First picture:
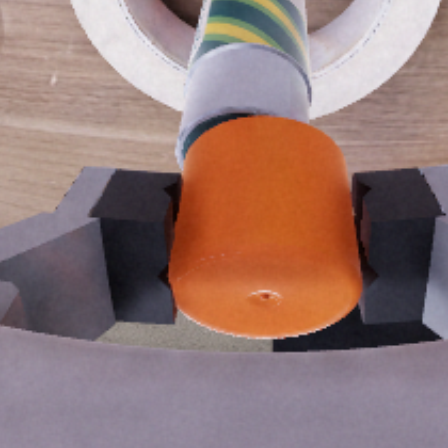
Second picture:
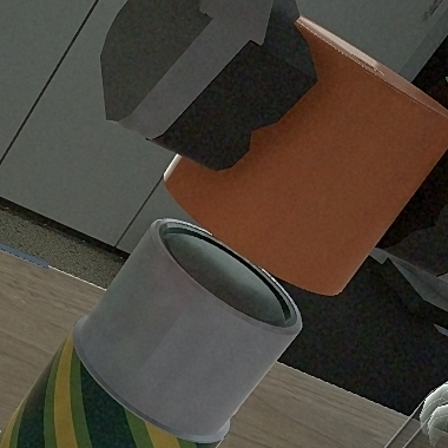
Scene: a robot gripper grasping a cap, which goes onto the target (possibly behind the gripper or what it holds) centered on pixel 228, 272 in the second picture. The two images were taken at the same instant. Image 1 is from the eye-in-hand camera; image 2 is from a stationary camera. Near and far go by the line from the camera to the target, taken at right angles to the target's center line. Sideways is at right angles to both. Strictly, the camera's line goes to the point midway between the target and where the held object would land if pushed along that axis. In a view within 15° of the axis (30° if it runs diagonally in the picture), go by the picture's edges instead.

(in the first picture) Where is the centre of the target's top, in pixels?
(243, 159)

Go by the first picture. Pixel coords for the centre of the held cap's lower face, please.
(265, 174)

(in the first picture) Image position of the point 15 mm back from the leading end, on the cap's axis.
(264, 247)

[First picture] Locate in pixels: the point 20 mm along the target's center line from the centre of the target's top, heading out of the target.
(237, 246)

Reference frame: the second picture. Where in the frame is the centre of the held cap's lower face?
(252, 230)

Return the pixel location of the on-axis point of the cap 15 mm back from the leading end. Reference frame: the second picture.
(322, 129)

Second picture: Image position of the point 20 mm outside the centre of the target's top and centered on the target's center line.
(319, 150)

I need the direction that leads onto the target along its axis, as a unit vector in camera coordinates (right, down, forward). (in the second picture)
[-0.51, 0.76, 0.40]

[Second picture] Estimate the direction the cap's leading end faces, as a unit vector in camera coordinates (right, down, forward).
[-0.50, 0.78, 0.38]

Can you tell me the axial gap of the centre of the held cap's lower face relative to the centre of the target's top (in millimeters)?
8.2

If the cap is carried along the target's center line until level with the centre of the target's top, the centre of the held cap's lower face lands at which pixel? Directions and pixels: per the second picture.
(215, 280)

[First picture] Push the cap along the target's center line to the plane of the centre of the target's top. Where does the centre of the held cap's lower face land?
(265, 141)

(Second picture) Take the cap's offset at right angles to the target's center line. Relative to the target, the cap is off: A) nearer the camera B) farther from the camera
A

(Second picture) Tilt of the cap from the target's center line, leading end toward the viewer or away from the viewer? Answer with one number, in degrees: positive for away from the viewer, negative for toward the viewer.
-1

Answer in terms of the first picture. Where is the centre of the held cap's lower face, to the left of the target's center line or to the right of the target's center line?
right
